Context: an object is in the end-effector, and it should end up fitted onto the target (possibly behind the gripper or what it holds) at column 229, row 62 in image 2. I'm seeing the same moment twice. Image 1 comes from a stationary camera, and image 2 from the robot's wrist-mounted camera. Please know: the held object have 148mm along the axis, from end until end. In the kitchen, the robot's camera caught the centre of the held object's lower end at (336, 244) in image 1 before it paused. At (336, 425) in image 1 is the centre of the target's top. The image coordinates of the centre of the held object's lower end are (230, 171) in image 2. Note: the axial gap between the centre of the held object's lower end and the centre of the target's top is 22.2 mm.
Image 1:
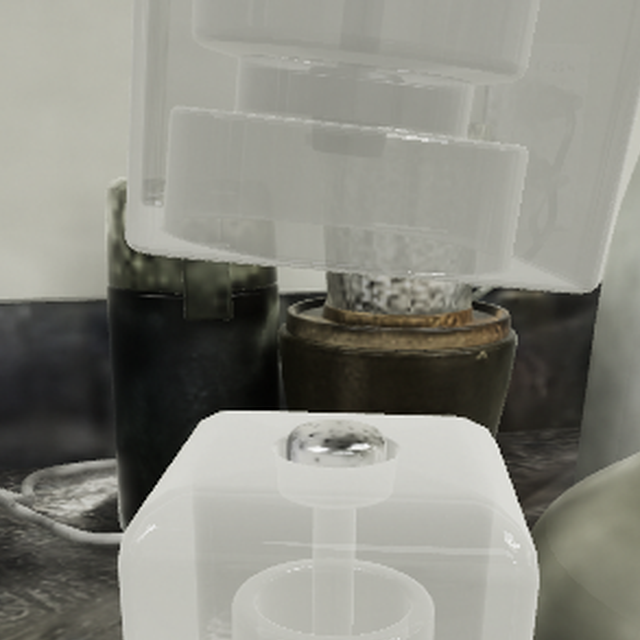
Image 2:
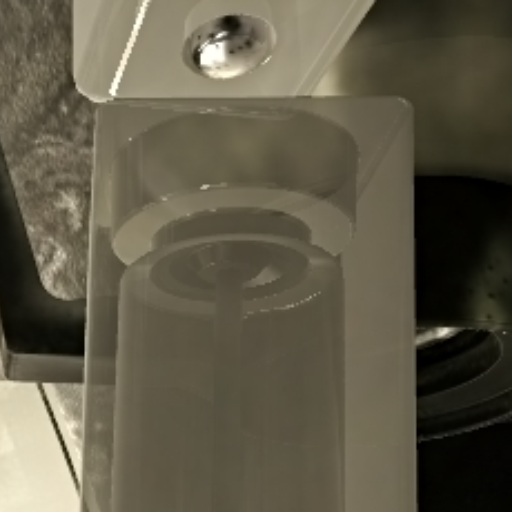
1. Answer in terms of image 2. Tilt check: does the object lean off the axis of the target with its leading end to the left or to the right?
Right
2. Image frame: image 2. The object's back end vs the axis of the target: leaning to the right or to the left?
Left
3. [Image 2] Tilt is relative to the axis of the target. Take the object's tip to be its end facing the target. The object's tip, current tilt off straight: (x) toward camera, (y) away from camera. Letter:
x
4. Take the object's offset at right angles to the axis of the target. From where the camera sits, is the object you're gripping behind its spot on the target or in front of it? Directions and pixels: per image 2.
In front
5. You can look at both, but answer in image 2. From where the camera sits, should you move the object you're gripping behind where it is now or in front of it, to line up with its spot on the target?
Behind
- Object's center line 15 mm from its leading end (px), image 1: (352, 105)
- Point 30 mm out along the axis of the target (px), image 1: (341, 173)
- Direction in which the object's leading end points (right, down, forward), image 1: [-0.11, 0.91, 0.40]
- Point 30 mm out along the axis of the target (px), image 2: (235, 213)
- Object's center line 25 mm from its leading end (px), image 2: (228, 310)
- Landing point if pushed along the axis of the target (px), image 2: (226, 59)
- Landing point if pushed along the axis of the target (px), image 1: (332, 426)
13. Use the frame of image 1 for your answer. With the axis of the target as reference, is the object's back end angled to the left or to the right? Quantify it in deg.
6° right
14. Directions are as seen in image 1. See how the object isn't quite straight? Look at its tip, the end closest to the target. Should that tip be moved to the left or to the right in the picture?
Right
